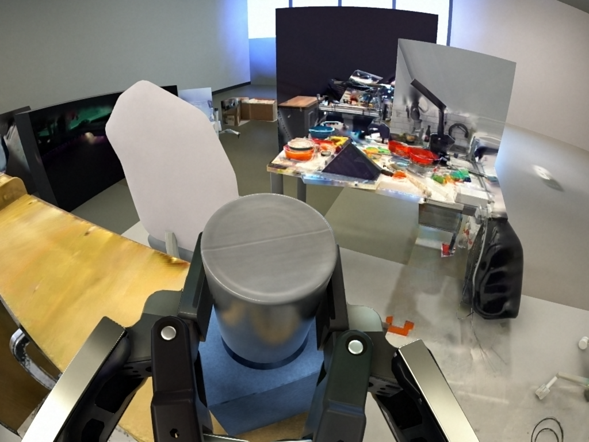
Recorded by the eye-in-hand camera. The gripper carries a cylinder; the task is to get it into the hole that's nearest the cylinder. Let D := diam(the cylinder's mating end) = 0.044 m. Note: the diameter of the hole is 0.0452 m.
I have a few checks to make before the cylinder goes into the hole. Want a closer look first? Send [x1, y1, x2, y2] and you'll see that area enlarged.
[100, 112, 430, 442]
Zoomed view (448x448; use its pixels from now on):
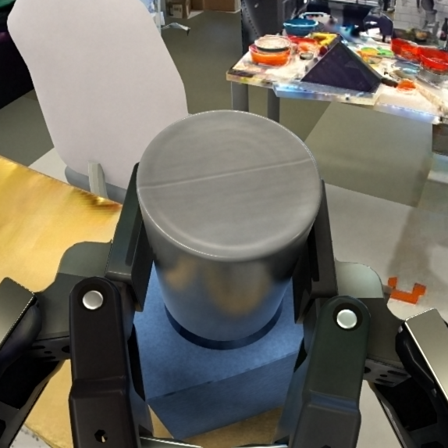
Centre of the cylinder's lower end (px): [221, 282]
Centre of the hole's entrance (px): [223, 296]
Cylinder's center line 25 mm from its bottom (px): [224, 250]
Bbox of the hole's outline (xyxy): [164, 252, 283, 349]
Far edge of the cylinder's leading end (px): [216, 229]
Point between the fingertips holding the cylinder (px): [228, 188]
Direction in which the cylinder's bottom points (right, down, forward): [-0.13, 0.67, 0.73]
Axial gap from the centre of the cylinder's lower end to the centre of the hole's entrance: 0.9 cm
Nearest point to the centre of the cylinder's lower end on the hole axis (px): [221, 282]
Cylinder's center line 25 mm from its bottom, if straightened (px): [215, 234]
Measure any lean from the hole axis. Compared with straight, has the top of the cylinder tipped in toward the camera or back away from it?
It has tipped 14 degrees in toward the camera.
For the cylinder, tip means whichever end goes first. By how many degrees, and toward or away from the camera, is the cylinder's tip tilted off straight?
14 degrees, away from the camera.
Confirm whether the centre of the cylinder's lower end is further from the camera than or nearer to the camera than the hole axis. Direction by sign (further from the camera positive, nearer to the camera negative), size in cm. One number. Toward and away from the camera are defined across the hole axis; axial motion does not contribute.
0.0
